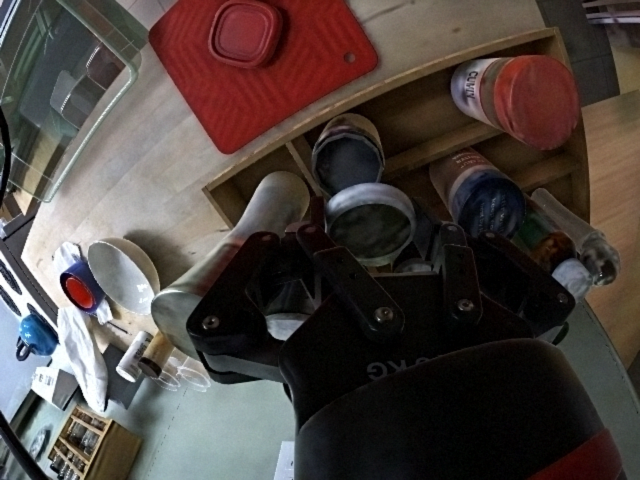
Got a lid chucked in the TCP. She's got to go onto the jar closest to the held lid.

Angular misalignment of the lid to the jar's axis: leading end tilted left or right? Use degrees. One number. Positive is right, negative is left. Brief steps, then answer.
Leading end at (368, 218)
10 mm back along its center line: (370, 231)
If it were straight, that would be at (368, 226)
The difference has a component of 2.0 px right
At about 1.78 px/mm, that's 2.0 / 1.78 = 1.1 mm
Its tail end leans asin(1.1 / 10) = 6° that way, so its leading end points left
Answer: -6
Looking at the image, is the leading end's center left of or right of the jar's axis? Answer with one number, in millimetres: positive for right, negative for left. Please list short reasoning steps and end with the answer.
Leading end at (368, 218), jar at (346, 169)
Gap along the axis ≈ 36.8 mm
Pushed straight on, it lands at (367, 193)
Its miss has a component of 21.0 px right
Scale that way ≈ 1.45 px/mm
Offset = 21.0 / 1.45 = 14.5 mm
Answer: 14.5
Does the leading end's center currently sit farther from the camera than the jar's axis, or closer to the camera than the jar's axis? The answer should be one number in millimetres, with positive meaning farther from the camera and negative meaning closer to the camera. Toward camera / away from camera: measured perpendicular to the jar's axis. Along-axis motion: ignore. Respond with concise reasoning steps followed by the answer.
Leading end at (368, 218), jar at (346, 169)
Gap along the axis ≈ 36.8 mm
Pushed straight on, it lands at (367, 193)
Its miss has a component of 23.0 px farther from the camera
Scale that way ≈ 1.35 px/mm
Offset = 23.0 / 1.35 = 17.0 mm
Answer: 17.0
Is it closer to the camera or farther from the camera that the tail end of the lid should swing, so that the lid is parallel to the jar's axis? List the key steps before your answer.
If it were straight, the lid would be seen about 28° from end-on
It's seen about 47° from end-on
Its tail end leans 47 - 28 = 19° farther from the camera, so its leading end points closer to the camera
Answer: closer
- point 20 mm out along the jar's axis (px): (345, 180)
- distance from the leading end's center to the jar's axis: 22.4 mm
